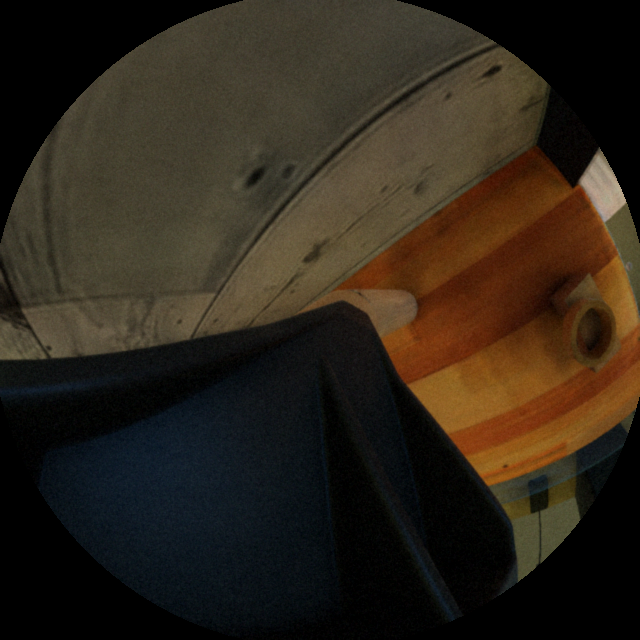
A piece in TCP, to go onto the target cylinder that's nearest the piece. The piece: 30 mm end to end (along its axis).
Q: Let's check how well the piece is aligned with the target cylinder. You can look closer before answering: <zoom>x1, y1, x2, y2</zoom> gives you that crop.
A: <zoom>290, 260, 430, 400</zoom>
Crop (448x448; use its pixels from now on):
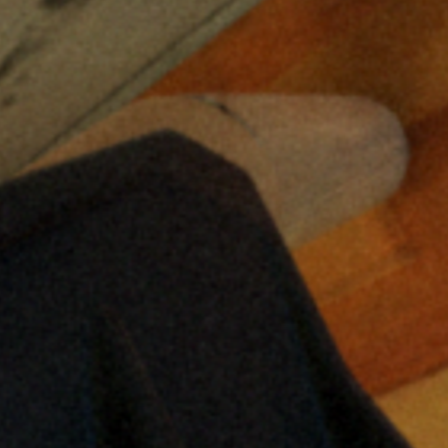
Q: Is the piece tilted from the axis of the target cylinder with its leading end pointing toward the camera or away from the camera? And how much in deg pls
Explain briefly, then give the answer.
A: Leading end at (176, 199)
10 mm back along its center line: (150, 227)
If it were straight, that would be at (136, 209)
The difference has a component of 7.7 px toward the camera
At about 6.68 px/mm, that's 7.7 / 6.68 = 1.2 mm
Its tail end leans asin(1.2 / 10) = 7° that way, so its leading end points away from the camera
Answer: Away, 7 degrees
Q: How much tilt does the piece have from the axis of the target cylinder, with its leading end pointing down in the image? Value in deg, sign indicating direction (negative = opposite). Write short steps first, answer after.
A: Leading end at (176, 199)
10 mm back along its center line: (150, 227)
If it were straight, that would be at (136, 209)
The difference has a component of 20.7 px down in the image
At about 8.04 px/mm, that's 20.7 / 8.04 = 2.6 mm
Its tail end leans asin(2.6 / 10) = 15° that way, so its leading end points up in the image
Answer: -15
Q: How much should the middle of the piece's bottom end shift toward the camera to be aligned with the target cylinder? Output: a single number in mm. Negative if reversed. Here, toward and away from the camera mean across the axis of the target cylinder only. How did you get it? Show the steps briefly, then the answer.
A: Leading end at (176, 199), target cylinder at (182, 195)
Gap along the axis ≈ 7.5 mm
Pushed straight on, it lands at (202, 193)
Its miss has a component of 20.0 px toward the camera
Scale that way ≈ 5.94 px/mm
Offset = 20.0 / 5.94 = 3.4 mm
Answer: -3.4
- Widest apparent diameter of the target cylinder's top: 201 px
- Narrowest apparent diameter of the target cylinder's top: 172 px
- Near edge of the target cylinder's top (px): (272, 172)
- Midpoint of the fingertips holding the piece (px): (104, 241)
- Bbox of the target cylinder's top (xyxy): [101, 94, 275, 293]
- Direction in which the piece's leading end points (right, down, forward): [0.42, -0.34, 0.84]
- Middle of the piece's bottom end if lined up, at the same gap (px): (155, 201)
